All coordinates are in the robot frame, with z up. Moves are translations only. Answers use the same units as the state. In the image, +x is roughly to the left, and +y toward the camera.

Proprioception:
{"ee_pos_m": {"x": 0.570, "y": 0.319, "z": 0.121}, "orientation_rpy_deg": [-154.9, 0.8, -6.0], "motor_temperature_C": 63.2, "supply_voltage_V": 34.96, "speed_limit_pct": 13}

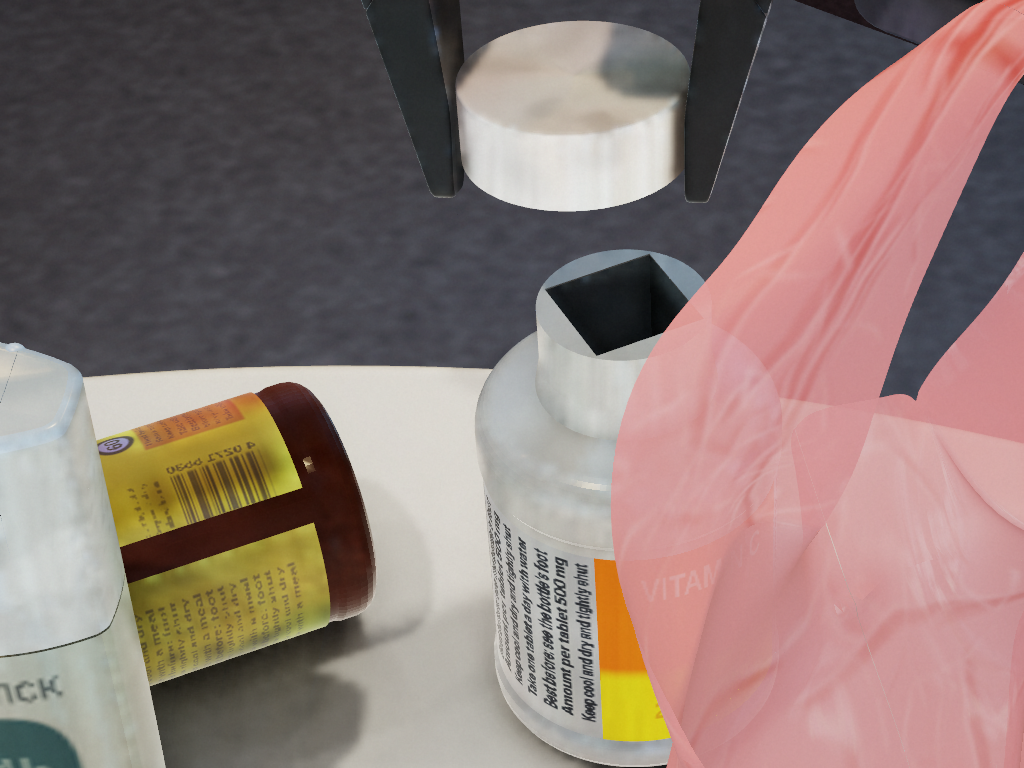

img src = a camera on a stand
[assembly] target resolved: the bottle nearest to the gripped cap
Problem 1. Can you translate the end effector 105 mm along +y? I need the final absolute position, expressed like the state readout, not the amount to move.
{"x": 0.570, "y": 0.424, "z": 0.121}
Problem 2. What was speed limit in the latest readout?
13%
